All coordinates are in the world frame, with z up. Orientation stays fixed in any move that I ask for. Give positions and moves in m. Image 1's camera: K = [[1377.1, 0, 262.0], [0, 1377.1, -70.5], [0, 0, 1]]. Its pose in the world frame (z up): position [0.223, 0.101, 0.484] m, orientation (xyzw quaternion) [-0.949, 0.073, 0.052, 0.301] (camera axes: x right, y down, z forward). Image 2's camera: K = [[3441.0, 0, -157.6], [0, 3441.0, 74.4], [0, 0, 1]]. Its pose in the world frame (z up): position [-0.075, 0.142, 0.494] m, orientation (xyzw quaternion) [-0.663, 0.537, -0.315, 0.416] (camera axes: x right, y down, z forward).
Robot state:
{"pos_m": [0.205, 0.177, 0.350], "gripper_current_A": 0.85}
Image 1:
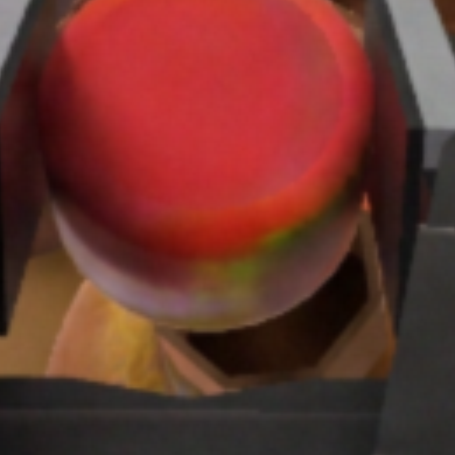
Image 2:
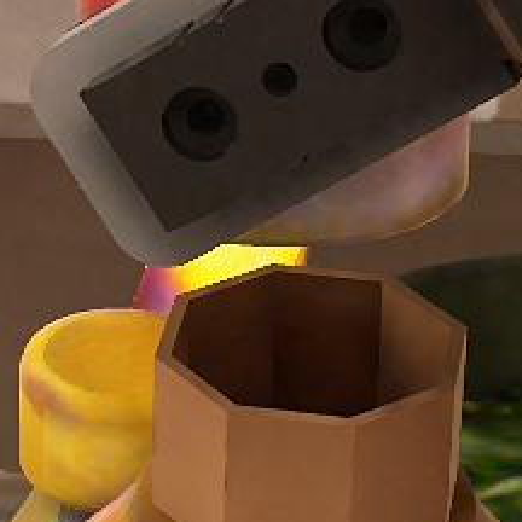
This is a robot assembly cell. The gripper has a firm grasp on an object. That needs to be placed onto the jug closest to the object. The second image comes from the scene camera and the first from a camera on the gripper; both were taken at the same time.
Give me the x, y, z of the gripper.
[0.205, 0.177, 0.350]

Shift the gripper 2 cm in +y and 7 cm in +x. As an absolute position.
[0.275, 0.197, 0.350]

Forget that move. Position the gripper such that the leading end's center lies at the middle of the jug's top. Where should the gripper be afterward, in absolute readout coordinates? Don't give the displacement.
[0.208, 0.173, 0.332]
